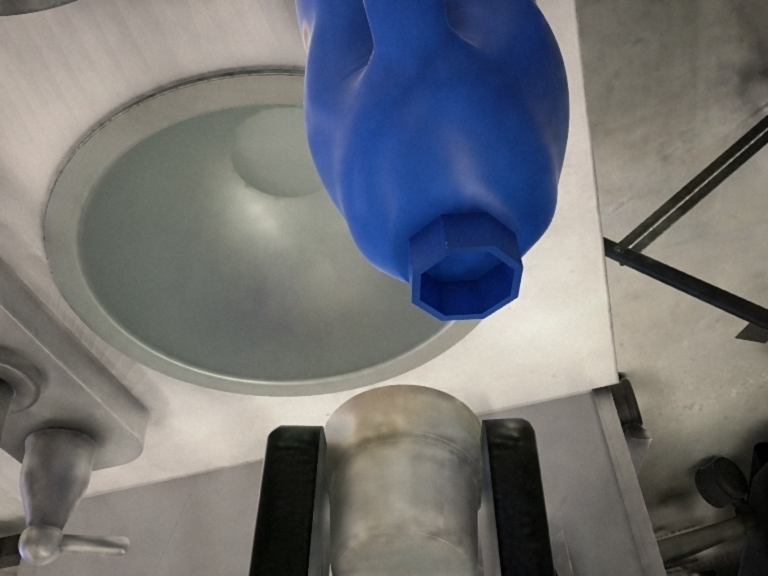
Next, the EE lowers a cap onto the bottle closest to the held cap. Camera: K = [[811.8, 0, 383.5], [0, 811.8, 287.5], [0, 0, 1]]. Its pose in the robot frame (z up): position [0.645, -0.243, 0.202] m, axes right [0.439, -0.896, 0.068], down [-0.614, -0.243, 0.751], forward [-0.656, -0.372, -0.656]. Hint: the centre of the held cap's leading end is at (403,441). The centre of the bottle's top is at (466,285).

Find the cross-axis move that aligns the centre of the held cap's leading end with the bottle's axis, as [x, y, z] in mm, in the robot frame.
[11.0, -9.0, 0.0]
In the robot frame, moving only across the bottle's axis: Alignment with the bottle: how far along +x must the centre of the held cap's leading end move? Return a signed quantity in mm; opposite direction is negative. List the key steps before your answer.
Move right ≈ 13.5 mm, along [0.55, -0.83, 0.00]
Move to the far side ≈ -4.2 mm, along [-0.83, -0.55, 0.00]
x: 13.5 × 0.55 + -4.2 × -0.83 = 10.9 mm
So: 10.9
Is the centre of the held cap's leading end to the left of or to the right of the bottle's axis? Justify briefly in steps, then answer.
Leading end at (403,441), bottle at (466,285)
Gap along the axis ≈ 25.7 mm
Pushed straight on, it lands at (390,312)
Its miss has a component of 79.1 px left
Scale that way ≈ 5.84 px/mm
Offset = 79.1 / 5.84 = 13.5 mm
So: left
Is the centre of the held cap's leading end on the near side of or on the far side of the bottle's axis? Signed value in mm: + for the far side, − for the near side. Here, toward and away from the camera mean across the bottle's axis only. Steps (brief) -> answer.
Leading end at (403,441), bottle at (466,285)
Gap along the axis ≈ 25.7 mm
Pushed straight on, it lands at (390,312)
Its miss has a component of 15.8 px to the far side
Scale that way ≈ 3.74 px/mm
Offset = 15.8 / 3.74 = 4.2 mm
So: 4.2
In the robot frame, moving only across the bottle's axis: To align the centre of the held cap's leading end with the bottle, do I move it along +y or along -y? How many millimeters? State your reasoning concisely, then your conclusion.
Move right ≈ 13.5 mm, along [0.55, -0.83, 0.00]
Move to the far side ≈ -4.2 mm, along [-0.83, -0.55, 0.00]
y: 13.5 × -0.83 + -4.2 × -0.55 = -8.9 mm
So: -y, 8.9 mm
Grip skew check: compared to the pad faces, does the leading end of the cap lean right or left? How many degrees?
right, 1 degree
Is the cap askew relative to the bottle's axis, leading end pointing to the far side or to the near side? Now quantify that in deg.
far side, 14 degrees
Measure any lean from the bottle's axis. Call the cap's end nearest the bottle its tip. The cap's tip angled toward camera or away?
away
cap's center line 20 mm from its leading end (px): (403,552)
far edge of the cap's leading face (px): (411,495)
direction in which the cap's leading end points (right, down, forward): [0.02, -0.58, 0.81]
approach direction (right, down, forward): [-0.07, -0.75, 0.66]
